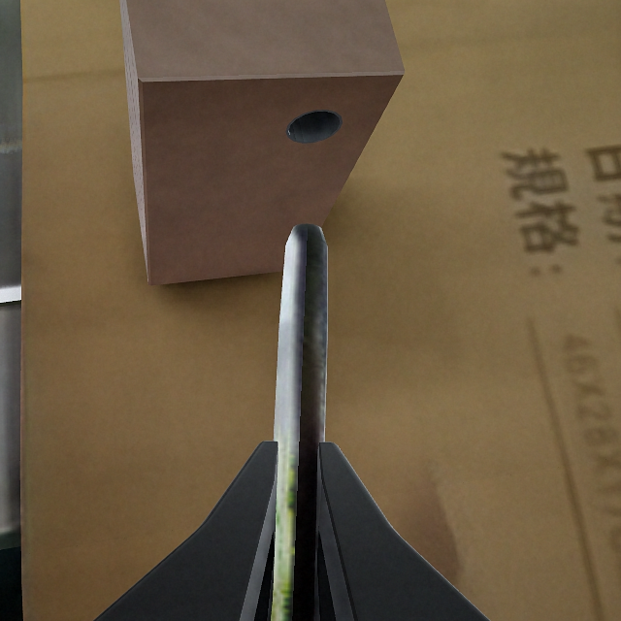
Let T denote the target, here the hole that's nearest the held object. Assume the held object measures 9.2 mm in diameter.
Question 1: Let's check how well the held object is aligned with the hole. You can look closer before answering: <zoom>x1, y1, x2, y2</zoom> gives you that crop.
<zoom>110, 80, 430, 400</zoom>
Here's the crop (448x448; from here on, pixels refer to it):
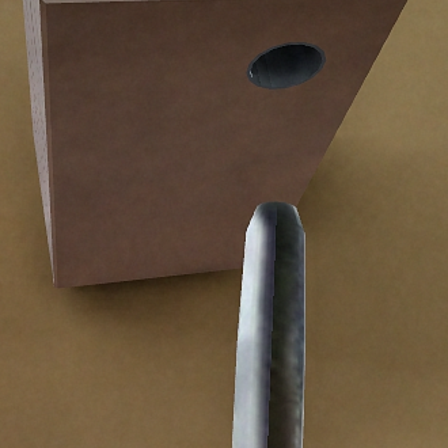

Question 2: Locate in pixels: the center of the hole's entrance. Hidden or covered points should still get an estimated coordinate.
(286, 66)

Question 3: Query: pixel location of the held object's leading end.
(276, 206)

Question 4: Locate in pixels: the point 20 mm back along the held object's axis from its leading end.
(271, 341)

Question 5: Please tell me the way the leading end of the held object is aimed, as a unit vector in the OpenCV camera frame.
[0.03, -0.96, 0.29]

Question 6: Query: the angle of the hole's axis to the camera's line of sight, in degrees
58.7

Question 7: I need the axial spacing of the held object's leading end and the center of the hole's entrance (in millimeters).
21.2

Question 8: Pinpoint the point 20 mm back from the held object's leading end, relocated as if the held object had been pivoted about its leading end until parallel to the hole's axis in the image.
(305, 339)

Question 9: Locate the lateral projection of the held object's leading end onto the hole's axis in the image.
(315, 195)

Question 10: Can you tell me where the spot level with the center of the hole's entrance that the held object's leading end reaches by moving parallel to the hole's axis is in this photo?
(249, 78)

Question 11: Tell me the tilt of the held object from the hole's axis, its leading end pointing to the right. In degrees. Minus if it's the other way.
+13.1

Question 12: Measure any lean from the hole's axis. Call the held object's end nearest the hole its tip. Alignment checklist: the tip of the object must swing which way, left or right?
left

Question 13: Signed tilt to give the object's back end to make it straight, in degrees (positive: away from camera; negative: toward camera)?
+2.0°

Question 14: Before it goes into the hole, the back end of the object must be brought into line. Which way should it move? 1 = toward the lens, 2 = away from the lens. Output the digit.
2

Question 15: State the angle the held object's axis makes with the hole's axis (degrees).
13.3
